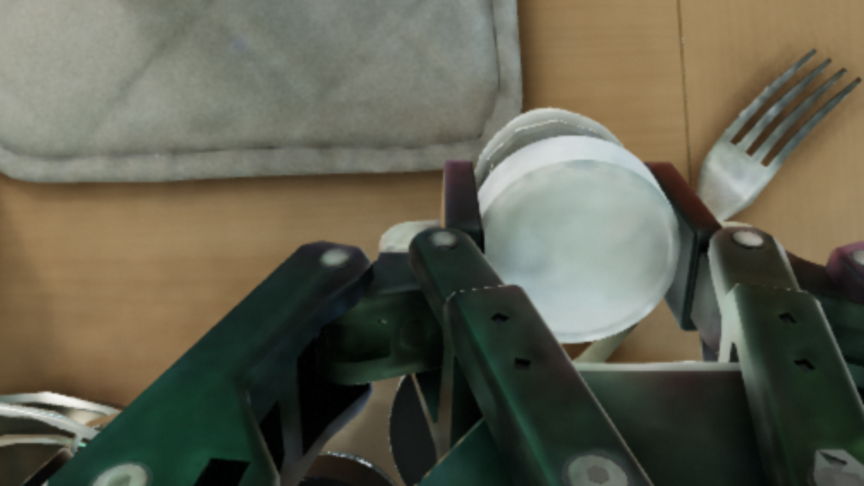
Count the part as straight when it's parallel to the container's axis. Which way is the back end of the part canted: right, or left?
It's canted right.

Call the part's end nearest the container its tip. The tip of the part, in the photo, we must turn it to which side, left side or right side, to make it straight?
right

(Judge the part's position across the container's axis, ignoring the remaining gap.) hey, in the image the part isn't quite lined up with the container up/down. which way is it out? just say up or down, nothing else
down

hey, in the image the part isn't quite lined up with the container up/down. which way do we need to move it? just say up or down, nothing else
up

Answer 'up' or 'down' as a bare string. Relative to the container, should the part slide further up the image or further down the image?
up

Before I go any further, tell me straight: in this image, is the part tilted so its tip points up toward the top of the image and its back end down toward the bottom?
Yes

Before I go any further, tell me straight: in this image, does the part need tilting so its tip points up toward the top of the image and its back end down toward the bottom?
No

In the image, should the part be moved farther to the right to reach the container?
No

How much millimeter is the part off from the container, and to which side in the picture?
2.0 mm to the right

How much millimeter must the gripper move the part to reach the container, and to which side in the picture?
2.0 mm to the left
